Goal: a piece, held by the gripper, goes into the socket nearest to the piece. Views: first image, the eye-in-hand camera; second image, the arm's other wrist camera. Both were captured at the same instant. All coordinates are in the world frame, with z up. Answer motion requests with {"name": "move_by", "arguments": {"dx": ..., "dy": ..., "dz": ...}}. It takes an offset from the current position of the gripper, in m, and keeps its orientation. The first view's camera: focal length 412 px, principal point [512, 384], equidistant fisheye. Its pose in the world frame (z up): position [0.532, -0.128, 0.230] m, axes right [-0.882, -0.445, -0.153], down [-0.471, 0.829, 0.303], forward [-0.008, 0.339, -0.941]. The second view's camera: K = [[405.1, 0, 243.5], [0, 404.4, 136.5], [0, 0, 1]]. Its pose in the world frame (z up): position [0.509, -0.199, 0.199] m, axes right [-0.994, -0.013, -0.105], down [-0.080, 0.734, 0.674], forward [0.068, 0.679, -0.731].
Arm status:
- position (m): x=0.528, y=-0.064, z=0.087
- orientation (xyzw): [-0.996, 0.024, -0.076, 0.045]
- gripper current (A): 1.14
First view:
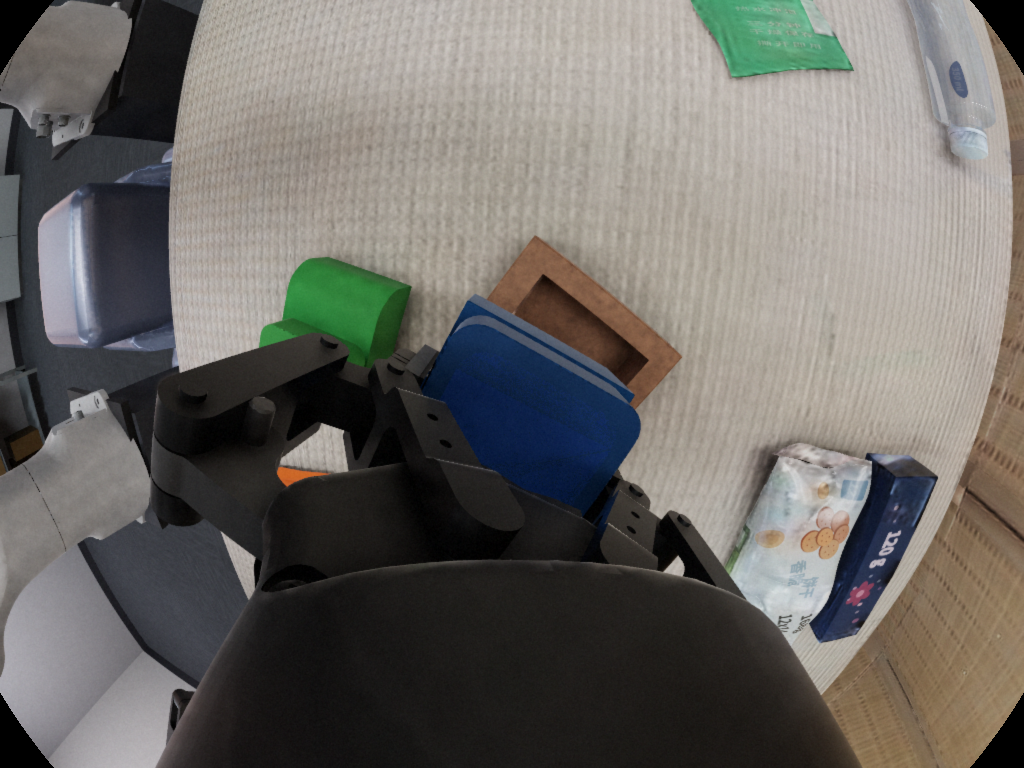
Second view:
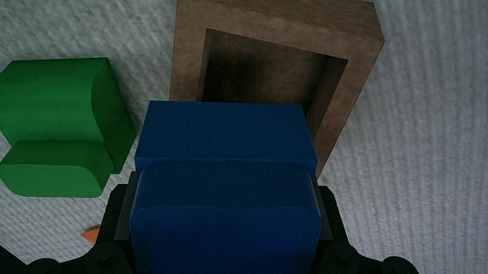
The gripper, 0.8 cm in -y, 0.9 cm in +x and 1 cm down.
{"name": "move_by", "arguments": {"dx": 0.009, "dy": -0.008, "dz": -0.010}}

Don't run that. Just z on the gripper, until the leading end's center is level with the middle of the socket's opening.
{"name": "move_by", "arguments": {"dx": 0.000, "dy": 0.000, "dz": -0.032}}
